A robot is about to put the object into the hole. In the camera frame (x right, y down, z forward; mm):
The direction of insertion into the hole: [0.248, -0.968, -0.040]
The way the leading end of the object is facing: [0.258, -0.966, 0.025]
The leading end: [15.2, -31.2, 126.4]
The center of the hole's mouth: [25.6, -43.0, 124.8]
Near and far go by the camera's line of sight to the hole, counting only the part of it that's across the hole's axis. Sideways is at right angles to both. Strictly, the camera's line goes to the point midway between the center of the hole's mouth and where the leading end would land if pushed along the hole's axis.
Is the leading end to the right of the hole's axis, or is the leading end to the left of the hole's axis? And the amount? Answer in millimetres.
Left, 7 mm

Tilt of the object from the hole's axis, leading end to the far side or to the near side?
Far side

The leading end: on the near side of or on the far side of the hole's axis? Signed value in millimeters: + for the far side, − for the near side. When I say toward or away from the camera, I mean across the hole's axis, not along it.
0
